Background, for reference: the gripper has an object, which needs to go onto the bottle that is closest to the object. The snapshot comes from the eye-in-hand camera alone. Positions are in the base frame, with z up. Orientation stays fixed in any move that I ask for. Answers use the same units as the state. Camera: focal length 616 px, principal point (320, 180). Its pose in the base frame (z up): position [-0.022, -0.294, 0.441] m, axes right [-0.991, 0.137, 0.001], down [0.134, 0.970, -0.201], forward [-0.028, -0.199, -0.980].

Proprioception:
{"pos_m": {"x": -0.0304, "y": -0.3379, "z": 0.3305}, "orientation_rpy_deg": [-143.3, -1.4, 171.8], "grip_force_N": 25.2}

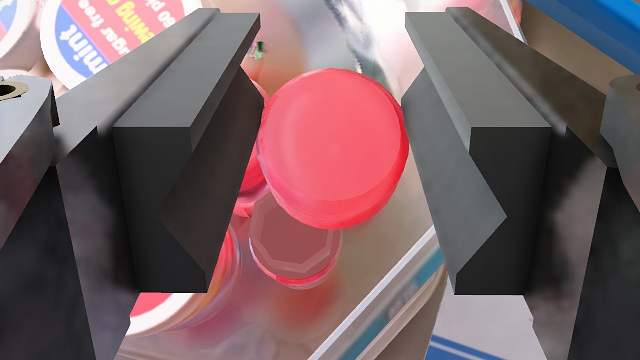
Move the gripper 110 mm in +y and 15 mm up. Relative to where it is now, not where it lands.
{"x": 0.0000, "y": 0.1100, "z": 0.0150}

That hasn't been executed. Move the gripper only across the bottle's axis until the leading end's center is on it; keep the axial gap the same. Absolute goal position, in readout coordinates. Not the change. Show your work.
Now at {"x": -0.0304, "y": -0.3379, "z": 0.3305}
Move by {"x": 0.0111, "y": 0.0076, "z": 0.0000}
x: -0.0304 + 0.0111 = -0.0193
y: -0.3379 + 0.0076 = -0.3303
z: 0.3305 + 0.0000 = 0.3305
Answer: {"x": -0.0193, "y": -0.3303, "z": 0.3305}
